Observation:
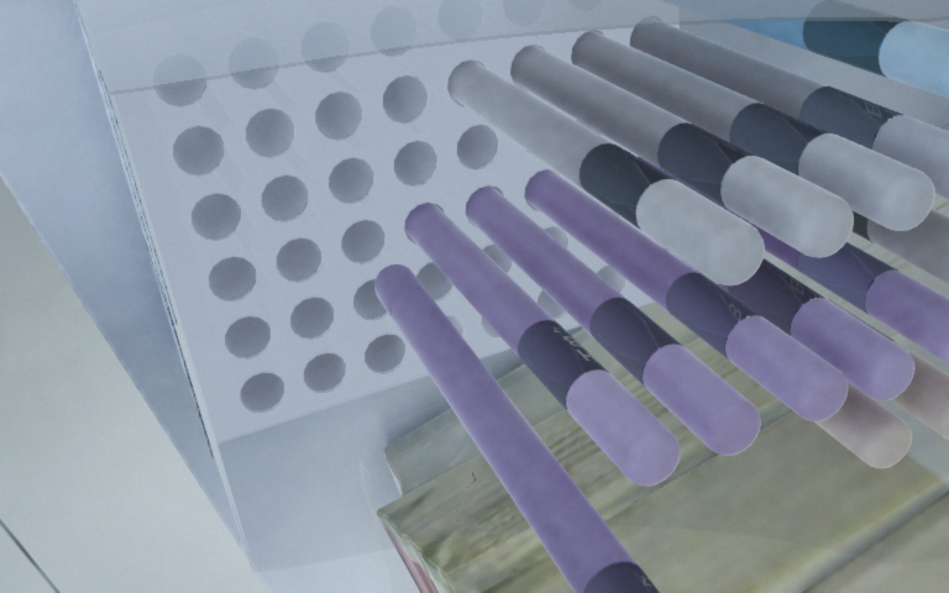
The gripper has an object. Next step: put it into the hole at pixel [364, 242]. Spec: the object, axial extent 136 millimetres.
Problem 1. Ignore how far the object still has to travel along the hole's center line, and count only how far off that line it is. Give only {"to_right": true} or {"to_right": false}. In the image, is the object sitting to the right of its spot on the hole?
{"to_right": true}

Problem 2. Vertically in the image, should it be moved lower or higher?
Higher
